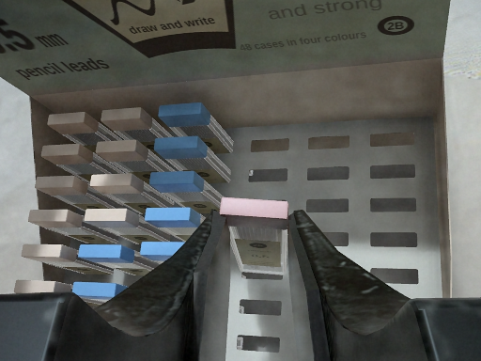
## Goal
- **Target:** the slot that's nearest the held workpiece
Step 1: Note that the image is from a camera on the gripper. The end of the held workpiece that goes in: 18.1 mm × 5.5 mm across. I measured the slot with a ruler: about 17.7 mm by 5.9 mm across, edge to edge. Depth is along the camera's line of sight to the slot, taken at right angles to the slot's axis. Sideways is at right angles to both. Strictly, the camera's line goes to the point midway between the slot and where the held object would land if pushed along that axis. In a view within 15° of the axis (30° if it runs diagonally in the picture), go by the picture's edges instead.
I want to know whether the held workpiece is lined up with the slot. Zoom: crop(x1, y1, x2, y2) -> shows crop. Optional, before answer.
crop(180, 140, 350, 310)
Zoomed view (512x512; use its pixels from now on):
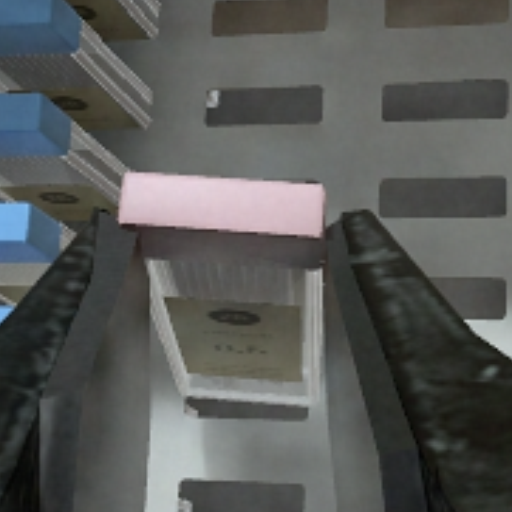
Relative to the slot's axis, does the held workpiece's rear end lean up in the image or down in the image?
Up
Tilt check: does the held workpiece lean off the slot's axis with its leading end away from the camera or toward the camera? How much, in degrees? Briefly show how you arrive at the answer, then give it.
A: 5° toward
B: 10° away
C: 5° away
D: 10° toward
Leading end at [250, 382]
50 mm back along its center line: [233, 276]
If it were straight, that would be at [123, 302]
The difference has a component of 76.1 px toward the camera
At about 9.1 px/mm, that's 76.1 / 9.1 = 8.4 mm
Its rear end leans asin(8.4 / 50) = 10° that way, so its leading end points away from the camera
=> B
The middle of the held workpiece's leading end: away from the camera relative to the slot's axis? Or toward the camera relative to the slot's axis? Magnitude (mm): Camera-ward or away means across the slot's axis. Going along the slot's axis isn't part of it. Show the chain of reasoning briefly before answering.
Leading end at [250, 382], slot at [246, 398]
Gap along the axis ≈ 9.4 mm
Pushed straight in, it lands at [268, 393]
Its miss has a component of 16.4 px toward the camera
Scale that way ≈ 7.05 px/mm
Offset = 16.4 / 7.05 = 2.3 mm
=> Toward, 2.3 mm
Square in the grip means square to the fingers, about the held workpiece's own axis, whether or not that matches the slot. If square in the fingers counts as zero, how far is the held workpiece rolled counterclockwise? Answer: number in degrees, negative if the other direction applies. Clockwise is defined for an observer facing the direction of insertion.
-6
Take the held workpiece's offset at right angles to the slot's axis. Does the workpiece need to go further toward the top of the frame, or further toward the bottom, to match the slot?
Further toward the bottom
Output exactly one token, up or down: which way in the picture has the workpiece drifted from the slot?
up
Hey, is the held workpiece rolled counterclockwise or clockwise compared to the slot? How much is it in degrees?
Clockwise, 1°
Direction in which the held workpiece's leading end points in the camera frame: [0.07, 0.37, 0.93]
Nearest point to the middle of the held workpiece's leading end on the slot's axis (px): [227, 386]
